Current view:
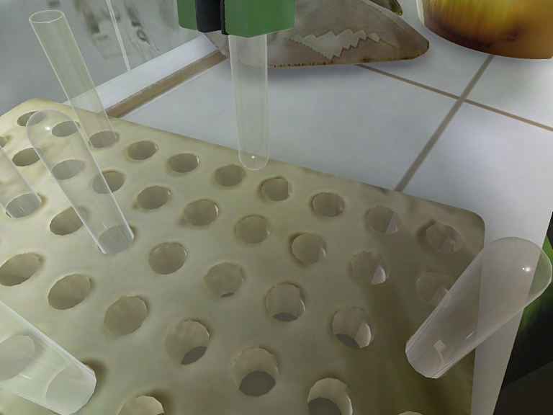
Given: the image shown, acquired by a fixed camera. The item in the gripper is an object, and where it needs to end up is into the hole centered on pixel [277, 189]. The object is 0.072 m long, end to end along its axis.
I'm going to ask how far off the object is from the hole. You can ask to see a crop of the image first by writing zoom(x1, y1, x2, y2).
zoom(170, 70, 350, 250)
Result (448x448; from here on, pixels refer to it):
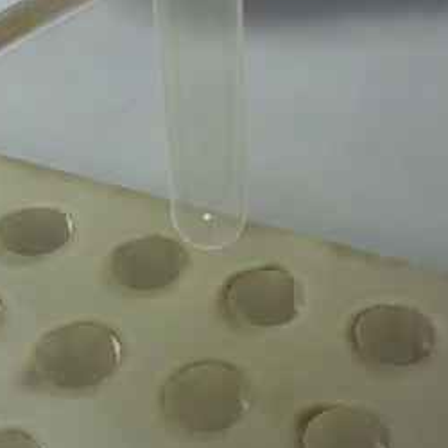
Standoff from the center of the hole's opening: 7.5 mm
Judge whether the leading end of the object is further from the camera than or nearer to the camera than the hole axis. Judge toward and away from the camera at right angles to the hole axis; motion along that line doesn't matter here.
Further
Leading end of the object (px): [211, 242]
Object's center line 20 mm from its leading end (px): [204, 124]
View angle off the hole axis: 44°
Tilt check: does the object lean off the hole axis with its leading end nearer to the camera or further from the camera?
Nearer
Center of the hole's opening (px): [266, 297]
